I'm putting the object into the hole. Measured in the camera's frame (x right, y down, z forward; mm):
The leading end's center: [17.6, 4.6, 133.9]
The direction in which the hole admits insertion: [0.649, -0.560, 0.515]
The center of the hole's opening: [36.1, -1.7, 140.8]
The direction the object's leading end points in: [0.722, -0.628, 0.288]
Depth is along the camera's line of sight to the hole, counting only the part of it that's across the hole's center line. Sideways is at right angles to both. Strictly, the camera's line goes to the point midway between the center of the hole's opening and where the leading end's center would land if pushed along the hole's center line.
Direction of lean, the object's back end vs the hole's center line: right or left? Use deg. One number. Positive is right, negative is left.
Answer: -2
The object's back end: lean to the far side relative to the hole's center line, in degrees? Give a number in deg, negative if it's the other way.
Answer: +14
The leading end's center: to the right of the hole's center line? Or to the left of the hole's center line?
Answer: left
